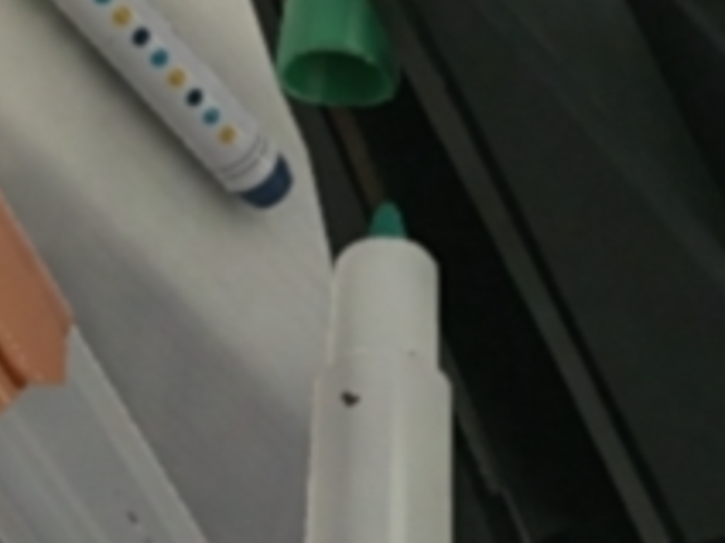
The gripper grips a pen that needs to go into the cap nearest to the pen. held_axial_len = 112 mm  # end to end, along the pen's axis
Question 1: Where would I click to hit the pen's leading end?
(387, 205)
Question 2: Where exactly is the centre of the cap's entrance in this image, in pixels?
(335, 78)
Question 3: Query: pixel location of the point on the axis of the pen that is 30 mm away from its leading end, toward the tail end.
(379, 507)
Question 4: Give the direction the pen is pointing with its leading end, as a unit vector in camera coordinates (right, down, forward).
[0.01, -0.83, 0.56]
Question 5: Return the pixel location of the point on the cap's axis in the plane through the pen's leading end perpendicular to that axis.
(321, 190)
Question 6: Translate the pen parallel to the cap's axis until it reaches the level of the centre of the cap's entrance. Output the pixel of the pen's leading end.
(398, 94)
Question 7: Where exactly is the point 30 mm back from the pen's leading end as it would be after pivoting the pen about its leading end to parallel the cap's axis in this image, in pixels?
(355, 519)
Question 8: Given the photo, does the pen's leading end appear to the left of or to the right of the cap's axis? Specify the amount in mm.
right, 6.3 mm
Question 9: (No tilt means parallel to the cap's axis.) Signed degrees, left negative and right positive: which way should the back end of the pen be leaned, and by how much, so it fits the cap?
-3.4°
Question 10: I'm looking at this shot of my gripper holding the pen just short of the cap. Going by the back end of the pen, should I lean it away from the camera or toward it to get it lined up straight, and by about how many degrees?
Away from the camera, 7.1°
